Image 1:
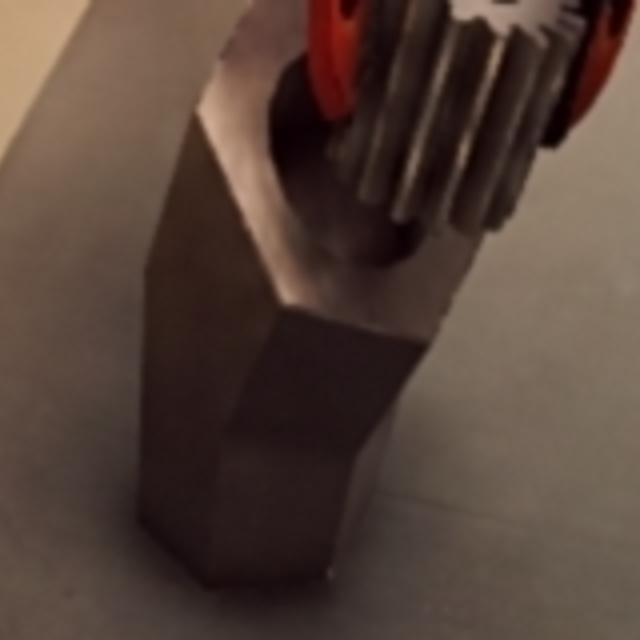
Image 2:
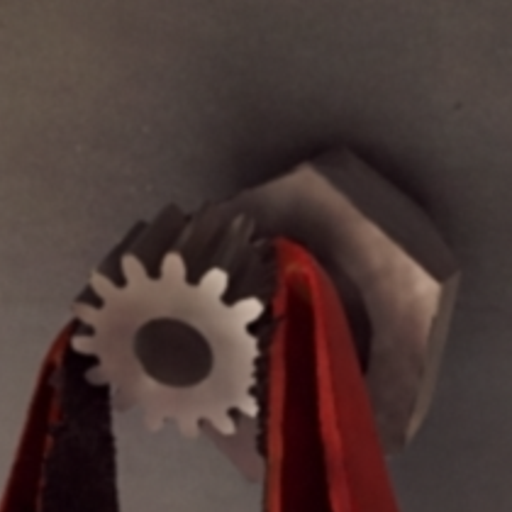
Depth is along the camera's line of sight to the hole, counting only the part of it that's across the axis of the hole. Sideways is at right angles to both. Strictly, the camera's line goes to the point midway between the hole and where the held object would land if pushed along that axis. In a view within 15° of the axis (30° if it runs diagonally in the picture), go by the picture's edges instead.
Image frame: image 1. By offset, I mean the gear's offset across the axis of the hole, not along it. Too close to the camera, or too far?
Too close.

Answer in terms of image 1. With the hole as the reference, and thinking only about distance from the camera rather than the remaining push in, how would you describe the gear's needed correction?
Further from the camera

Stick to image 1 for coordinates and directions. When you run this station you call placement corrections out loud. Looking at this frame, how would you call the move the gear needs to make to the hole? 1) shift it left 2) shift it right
1

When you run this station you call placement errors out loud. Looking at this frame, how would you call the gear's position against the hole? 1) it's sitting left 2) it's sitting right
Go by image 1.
2

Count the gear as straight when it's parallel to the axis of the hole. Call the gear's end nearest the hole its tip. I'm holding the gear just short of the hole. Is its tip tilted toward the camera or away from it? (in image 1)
Toward the camera.

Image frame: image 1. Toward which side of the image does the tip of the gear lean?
Right

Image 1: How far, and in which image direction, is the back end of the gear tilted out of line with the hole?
16° to the left
